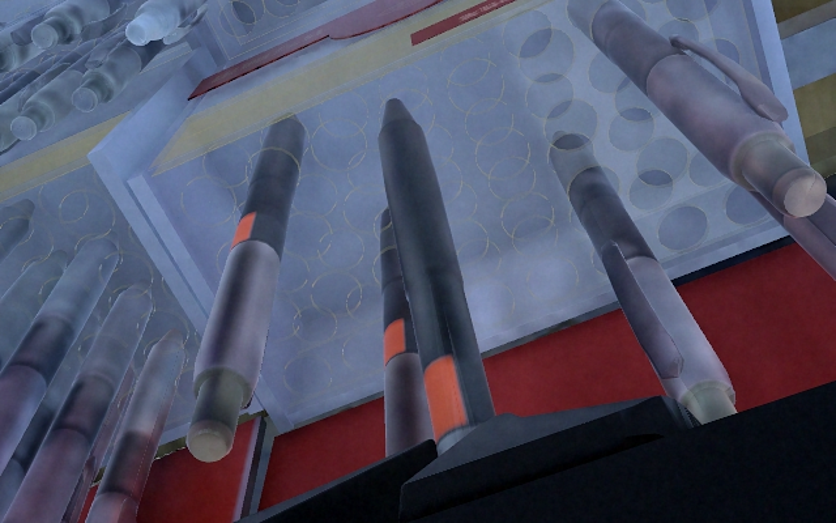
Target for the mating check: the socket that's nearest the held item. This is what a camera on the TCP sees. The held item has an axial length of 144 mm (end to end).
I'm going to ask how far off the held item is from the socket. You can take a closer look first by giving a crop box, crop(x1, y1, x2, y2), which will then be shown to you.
crop(280, 0, 480, 200)
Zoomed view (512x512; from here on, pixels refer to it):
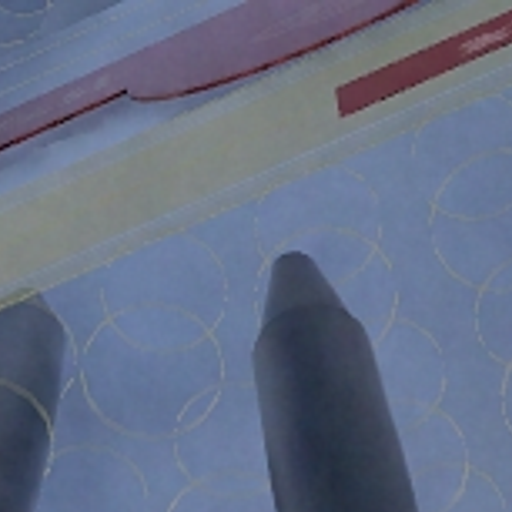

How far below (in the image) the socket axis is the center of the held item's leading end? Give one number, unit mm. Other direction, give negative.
-4.2

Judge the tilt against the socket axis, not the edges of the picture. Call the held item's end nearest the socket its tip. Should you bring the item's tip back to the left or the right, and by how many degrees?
The right, 7°

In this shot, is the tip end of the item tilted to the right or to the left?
It's tilted to the left.

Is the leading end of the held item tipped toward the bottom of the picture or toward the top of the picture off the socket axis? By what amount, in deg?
up, 21 degrees

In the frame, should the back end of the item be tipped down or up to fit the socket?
up
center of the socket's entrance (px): [325, 299]
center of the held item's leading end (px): [291, 263]
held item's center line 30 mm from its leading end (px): [340, 483]
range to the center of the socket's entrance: 20.0 cm
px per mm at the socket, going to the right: 11.1
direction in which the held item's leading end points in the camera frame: [-0.15, -0.70, 0.70]

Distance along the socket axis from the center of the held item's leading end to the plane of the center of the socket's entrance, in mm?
Unclear from nearly end-on: roughly 0 to 21 mm. A side view would help.
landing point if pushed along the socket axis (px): [290, 253]
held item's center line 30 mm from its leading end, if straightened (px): [294, 356]
